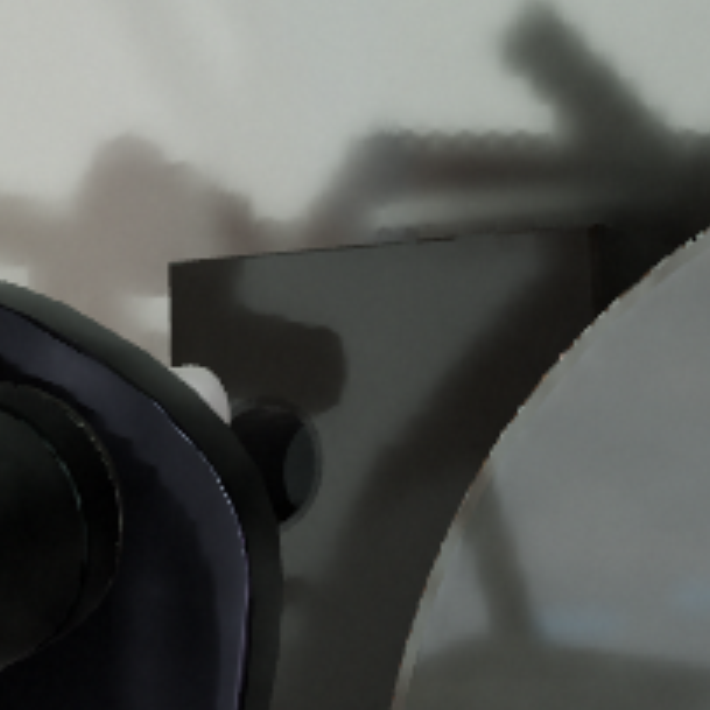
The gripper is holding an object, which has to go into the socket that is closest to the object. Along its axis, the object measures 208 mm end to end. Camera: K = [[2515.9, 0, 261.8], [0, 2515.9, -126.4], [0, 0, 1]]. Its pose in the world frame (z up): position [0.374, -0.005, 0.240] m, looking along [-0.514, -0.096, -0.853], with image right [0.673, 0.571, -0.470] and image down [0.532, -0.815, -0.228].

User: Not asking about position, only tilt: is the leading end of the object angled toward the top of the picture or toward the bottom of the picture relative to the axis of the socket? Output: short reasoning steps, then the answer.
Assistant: Leading end at [191, 417]
10 mm back along its center line: [109, 428]
If it were straight, that would be at [124, 411]
The difference has a component of 17.8 px toward the bottom of the picture
At about 13.88 px/mm, that's 17.8 / 13.88 = 1.3 mm
Its back end leans asin(1.3 / 10) = 7° that way, so its leading end points toward the top of the picture
Answer: up
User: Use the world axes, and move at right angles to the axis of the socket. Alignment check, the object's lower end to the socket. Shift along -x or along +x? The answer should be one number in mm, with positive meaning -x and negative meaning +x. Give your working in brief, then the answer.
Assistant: Move toward the bottom of the picture ≈ 3.6 mm, along [0.58, -0.81, 0.00]
Move to the far side ≈ 8.9 mm, along [-0.81, -0.58, 0.00]
x: 3.6 × 0.58 + 8.9 × -0.81 = -5.1 mm
Answer: 5.1
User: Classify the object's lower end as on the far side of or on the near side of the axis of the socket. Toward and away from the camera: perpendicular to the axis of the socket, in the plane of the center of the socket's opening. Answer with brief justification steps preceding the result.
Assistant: Leading end at [191, 417], socket at [264, 467]
Gap along the axis ≈ 29.1 mm
Pushed straight in, it lands at [357, 432]
Its miss has a component of 90.5 px to the near side
Scale that way ≈ 10.17 px/mm
Offset = 90.5 / 10.17 = 8.9 mm
Answer: near side
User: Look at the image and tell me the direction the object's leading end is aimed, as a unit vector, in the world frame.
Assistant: [0.03, 0.18, -0.98]
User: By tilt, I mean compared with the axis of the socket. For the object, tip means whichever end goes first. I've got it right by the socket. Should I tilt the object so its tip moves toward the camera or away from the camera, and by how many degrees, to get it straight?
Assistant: Tip away from the camera, 8°
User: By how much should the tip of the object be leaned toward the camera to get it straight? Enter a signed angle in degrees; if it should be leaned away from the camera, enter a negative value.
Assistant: -8°
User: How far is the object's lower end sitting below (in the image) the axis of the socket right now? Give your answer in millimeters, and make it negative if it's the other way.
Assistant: -3.6
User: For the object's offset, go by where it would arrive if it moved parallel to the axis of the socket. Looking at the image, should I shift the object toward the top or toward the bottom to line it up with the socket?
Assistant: Shift it toward the bottom of the image.
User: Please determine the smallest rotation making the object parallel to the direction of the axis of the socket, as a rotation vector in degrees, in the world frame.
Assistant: [-10, 2, 0]
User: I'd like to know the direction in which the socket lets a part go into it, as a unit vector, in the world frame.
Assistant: [0.00, 0.00, -1.00]
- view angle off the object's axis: 38 degrees
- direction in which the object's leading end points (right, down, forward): [0.59, 0.09, 0.80]
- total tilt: 11 degrees
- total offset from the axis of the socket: 9.6 mm
